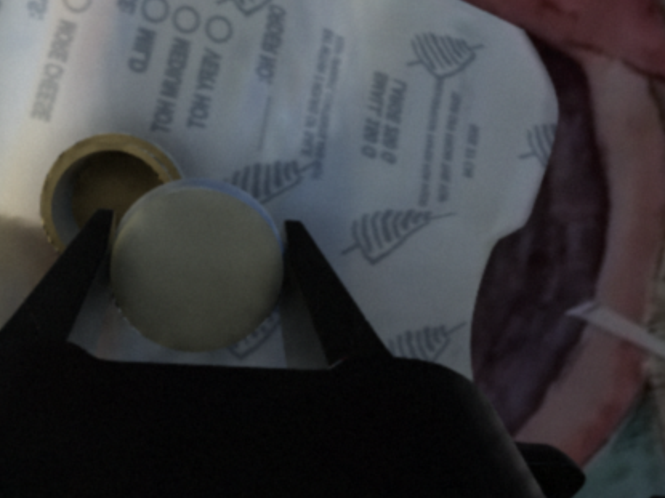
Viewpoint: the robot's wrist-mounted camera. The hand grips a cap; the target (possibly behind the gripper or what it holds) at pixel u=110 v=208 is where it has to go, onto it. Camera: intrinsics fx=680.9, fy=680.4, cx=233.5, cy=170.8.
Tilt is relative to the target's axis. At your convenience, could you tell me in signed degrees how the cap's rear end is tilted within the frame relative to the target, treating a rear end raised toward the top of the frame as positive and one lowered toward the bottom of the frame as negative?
-11°

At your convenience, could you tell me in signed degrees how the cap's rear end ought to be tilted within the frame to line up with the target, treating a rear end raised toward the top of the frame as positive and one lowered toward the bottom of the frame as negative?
+11°

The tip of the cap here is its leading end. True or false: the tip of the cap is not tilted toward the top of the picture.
False

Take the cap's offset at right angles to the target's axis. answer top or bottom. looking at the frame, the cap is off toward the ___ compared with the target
bottom

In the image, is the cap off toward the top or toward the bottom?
Bottom

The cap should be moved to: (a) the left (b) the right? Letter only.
a

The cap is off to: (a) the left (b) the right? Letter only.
b

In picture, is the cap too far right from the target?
Yes
